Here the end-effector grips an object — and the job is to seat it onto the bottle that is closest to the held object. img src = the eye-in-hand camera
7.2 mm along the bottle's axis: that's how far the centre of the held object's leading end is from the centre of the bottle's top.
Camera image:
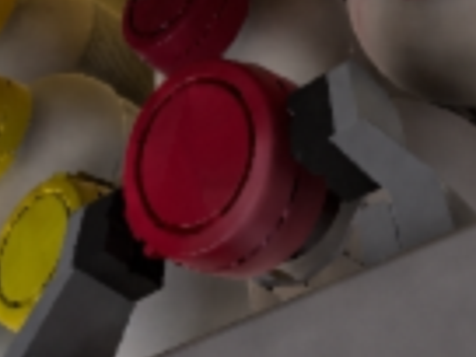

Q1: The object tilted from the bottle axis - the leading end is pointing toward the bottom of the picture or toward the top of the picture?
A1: Up
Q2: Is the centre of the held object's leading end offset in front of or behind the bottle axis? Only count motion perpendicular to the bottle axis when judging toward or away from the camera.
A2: Behind
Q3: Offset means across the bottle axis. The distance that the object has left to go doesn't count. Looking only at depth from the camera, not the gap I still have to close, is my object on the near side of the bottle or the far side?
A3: It's on the far side.
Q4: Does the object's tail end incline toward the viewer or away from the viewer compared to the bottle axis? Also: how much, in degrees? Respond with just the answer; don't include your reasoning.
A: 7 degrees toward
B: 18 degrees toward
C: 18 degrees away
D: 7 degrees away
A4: A
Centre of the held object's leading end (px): (241, 172)
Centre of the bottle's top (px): (284, 188)
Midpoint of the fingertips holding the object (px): (222, 150)
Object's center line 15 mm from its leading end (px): (198, 158)
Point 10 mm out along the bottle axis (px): (256, 172)
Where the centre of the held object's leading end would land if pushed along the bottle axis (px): (261, 184)
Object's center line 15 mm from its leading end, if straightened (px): (196, 146)
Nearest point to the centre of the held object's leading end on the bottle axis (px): (264, 176)
